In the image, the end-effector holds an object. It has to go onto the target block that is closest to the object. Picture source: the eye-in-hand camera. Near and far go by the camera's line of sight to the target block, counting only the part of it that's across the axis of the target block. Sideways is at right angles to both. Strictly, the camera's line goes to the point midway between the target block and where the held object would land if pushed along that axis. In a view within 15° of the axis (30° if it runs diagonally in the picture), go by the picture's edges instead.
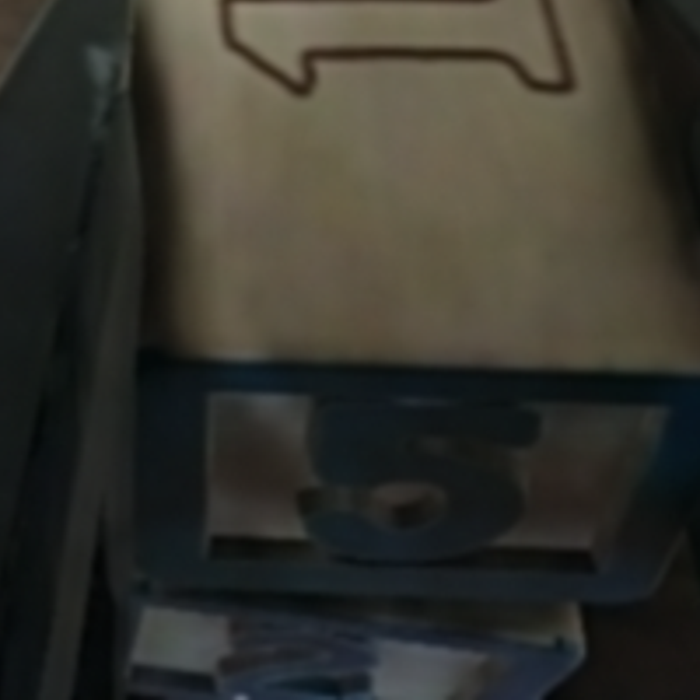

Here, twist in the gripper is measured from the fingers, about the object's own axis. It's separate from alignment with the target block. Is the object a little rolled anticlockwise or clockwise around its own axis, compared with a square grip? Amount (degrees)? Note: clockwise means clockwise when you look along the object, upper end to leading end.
Anticlockwise, 2.0°
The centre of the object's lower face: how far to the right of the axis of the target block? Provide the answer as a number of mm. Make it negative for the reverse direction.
0.6
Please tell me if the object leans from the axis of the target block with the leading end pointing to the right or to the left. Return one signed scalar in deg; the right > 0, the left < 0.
6.4
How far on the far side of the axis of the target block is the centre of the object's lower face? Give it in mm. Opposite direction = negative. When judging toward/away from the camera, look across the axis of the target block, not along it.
0.4
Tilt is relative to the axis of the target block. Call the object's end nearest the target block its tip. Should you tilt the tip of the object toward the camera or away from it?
away
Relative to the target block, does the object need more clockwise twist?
Yes.
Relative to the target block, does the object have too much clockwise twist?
No.
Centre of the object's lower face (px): (357, 310)
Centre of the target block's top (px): (339, 330)
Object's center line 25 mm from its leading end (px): (385, 107)
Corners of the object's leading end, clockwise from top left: (143, 88), (524, 96), (645, 609), (138, 590)
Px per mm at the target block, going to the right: 16.0
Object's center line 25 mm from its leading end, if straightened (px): (425, 146)
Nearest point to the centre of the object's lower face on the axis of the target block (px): (347, 310)
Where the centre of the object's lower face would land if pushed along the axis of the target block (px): (348, 330)
